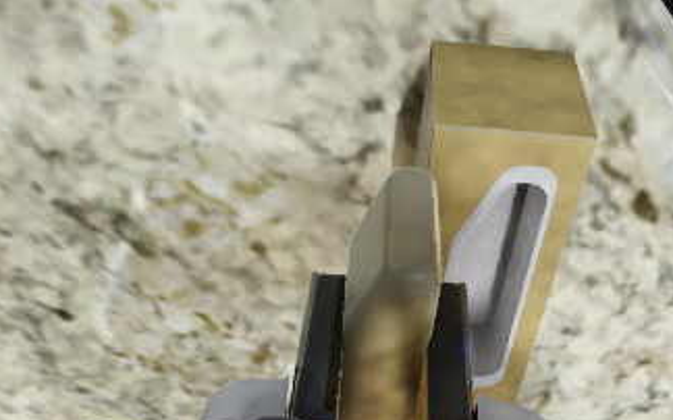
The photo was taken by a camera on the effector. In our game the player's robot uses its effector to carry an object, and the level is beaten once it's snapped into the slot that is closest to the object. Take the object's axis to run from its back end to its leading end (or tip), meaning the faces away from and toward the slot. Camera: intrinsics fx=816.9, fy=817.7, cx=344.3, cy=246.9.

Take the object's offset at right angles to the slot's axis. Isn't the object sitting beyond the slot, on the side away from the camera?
No
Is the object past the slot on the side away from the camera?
No
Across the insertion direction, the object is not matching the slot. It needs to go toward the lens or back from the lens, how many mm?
Back from the lens, 13.7 mm.
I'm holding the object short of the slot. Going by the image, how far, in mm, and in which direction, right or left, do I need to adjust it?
19.9 mm, right
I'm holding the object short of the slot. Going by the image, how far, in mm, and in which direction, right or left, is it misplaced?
19.9 mm, left
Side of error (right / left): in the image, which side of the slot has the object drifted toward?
Left
